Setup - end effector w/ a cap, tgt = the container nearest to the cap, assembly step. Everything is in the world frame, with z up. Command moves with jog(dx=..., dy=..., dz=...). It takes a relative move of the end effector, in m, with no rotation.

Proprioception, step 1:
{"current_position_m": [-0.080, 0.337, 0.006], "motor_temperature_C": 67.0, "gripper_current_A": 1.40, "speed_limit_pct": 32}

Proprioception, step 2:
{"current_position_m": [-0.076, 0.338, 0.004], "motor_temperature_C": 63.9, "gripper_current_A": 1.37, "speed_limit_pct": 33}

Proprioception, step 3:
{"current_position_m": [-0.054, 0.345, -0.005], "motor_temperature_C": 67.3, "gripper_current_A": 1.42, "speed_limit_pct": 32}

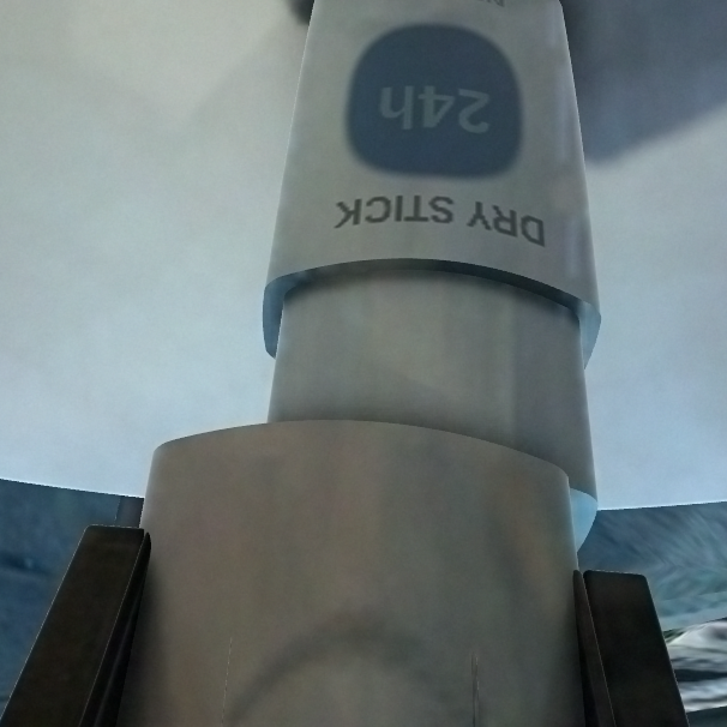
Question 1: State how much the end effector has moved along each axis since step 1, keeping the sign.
[0.026, 0.008, -0.011]
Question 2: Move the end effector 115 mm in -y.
jog(dx=0.000, dy=-0.115, dz=0.000)
